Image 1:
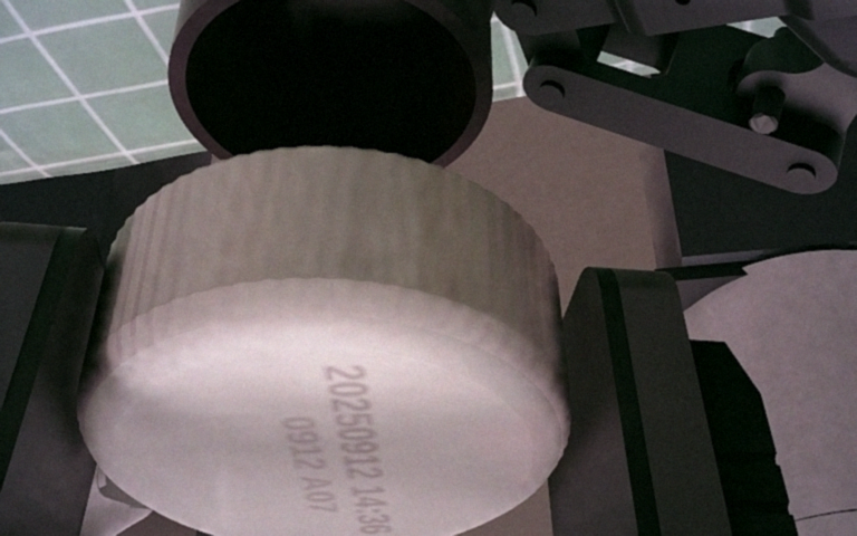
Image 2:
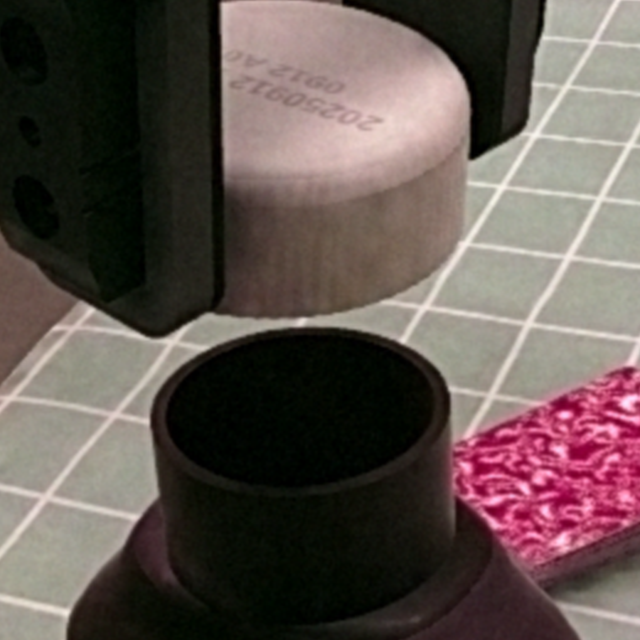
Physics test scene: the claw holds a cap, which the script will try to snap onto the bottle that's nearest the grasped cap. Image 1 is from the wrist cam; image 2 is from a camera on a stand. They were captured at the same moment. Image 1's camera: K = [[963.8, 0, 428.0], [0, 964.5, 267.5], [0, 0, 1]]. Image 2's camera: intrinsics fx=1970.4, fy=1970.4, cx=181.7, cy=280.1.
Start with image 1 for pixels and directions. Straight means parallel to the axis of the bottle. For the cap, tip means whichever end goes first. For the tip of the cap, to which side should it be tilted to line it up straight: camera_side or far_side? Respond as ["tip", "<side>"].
["tip", "camera_side"]
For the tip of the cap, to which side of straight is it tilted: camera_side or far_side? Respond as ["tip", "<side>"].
["tip", "far_side"]
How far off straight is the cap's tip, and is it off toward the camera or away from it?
6.0°, away from the camera
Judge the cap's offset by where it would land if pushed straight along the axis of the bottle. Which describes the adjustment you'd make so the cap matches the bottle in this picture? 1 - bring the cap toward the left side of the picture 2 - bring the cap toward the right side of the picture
1
